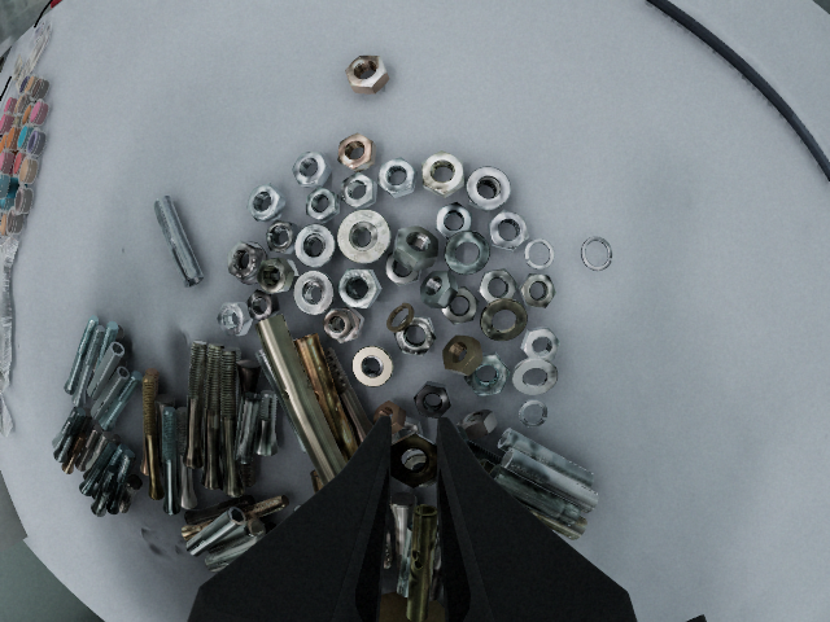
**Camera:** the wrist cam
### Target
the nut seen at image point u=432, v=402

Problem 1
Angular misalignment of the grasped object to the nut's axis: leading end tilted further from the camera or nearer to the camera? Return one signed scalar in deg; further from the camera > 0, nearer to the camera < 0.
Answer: 19

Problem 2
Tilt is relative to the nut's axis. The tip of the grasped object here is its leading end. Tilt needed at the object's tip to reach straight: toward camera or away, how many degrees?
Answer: Toward, 19°

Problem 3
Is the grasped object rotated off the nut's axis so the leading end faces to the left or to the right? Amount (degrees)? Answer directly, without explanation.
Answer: left, 4°

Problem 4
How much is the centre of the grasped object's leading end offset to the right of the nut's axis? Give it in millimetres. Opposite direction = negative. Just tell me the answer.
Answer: -0.9

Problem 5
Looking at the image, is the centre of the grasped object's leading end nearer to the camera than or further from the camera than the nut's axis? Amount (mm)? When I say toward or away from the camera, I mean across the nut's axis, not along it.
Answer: further, 10.3 mm

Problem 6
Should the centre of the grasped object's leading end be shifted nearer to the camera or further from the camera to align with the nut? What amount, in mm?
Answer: nearer, 10.3 mm
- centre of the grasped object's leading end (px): (413, 457)
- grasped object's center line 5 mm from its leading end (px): (413, 460)
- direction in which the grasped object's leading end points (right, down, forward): [-0.02, 0.23, 0.97]
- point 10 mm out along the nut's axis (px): (429, 411)
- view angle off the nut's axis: 19°
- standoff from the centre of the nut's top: 26.8 mm
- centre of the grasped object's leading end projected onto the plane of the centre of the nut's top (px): (423, 426)
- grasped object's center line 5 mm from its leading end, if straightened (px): (411, 465)
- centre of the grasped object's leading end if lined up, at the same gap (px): (424, 430)
